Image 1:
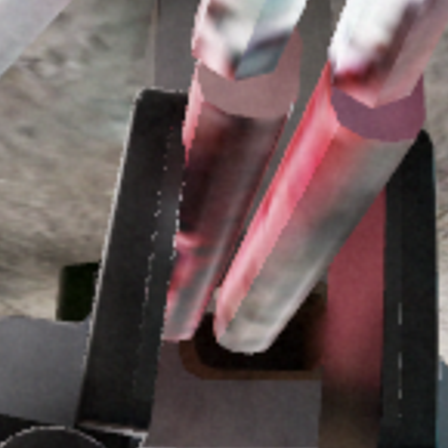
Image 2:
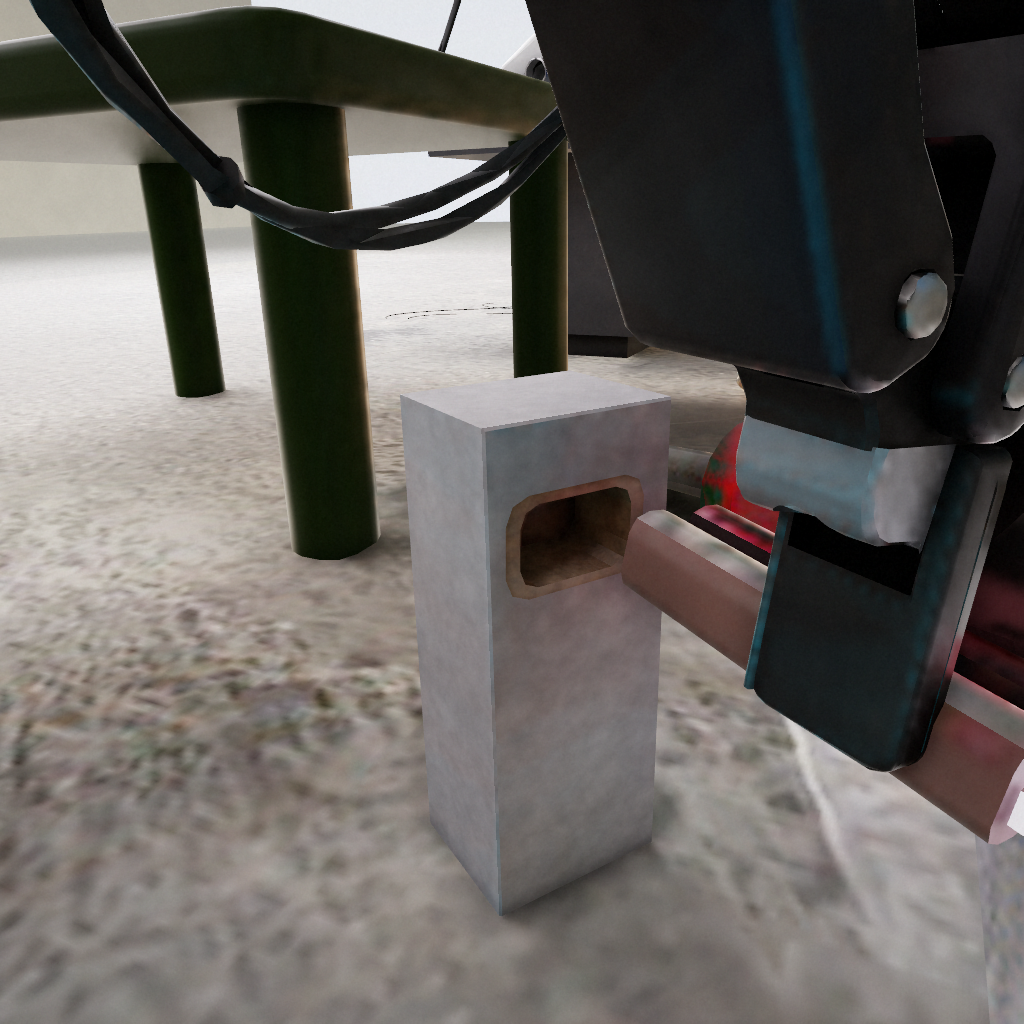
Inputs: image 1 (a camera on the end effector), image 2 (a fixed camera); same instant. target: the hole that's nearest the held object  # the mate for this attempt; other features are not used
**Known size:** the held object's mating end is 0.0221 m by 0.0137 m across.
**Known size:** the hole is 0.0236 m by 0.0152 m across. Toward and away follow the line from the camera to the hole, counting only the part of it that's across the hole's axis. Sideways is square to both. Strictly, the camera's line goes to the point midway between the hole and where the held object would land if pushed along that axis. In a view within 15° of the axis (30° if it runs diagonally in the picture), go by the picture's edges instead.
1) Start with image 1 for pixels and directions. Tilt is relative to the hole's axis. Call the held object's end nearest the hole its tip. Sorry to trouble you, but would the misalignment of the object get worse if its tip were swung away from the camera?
No
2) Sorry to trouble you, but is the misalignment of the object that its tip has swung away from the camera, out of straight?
No
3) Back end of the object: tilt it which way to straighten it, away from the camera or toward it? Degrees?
Toward the camera, 4°
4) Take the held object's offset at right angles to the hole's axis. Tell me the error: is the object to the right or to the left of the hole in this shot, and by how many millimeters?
To the left, 9 millimeters
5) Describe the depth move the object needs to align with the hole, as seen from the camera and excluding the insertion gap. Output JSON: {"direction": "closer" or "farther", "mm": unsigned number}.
{"direction": "farther", "mm": 6}
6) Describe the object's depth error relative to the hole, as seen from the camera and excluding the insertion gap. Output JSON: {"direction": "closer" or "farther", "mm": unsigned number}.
{"direction": "closer", "mm": 6}
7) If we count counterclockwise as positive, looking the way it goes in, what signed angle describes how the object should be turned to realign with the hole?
7°
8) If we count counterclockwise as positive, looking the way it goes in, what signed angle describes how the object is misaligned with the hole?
-7°
